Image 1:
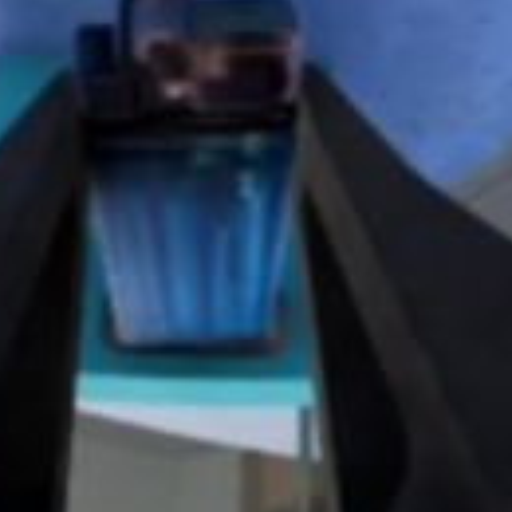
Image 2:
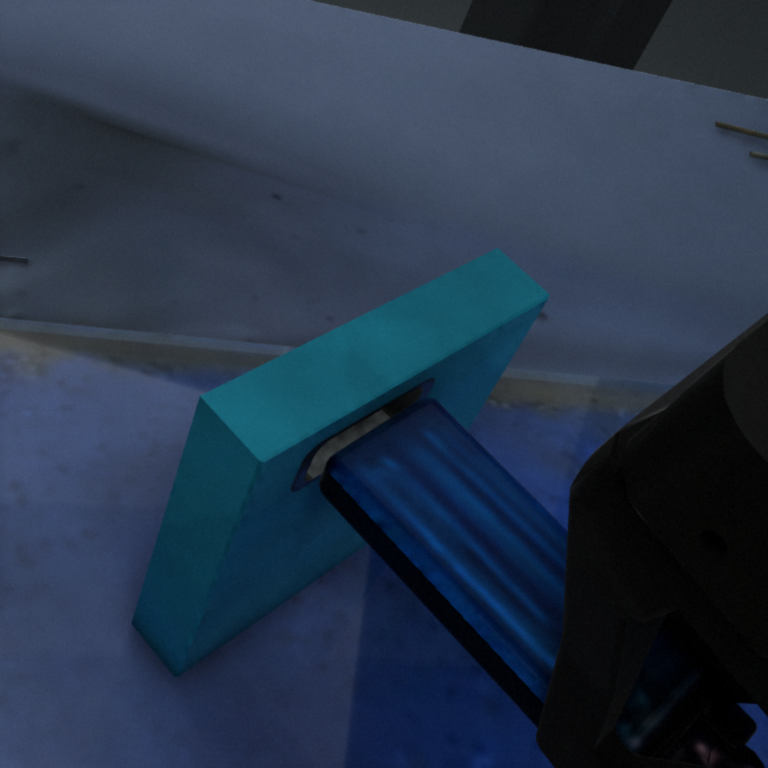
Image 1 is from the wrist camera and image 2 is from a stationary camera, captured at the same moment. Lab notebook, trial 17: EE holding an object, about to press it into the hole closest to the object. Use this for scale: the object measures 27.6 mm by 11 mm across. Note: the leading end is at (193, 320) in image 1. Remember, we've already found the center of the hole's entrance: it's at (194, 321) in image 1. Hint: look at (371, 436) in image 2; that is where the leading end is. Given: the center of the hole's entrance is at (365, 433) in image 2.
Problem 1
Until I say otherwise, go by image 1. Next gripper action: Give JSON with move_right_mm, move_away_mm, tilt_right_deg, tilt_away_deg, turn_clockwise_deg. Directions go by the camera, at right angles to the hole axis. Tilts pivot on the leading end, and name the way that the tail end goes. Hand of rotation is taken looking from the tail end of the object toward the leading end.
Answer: {"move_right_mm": 0.3, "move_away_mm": 0.3, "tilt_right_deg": 0, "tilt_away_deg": 0, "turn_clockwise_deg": 5}
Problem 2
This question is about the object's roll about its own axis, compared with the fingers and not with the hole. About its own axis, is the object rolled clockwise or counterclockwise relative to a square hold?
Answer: Counterclockwise
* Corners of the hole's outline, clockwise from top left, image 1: (119, 290), (271, 294), (272, 350), (114, 346)
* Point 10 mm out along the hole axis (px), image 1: (193, 299)
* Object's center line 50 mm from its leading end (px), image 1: (189, 181)
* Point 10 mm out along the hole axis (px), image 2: (402, 471)
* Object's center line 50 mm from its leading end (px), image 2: (570, 643)
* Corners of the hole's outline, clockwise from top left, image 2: (318, 446), (427, 382), (406, 421), (300, 486)
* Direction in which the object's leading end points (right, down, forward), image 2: [-0.67, -0.67, 0.32]
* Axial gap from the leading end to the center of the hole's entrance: 1.3 mm
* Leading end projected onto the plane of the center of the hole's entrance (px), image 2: (366, 431)
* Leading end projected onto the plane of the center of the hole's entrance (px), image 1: (193, 322)
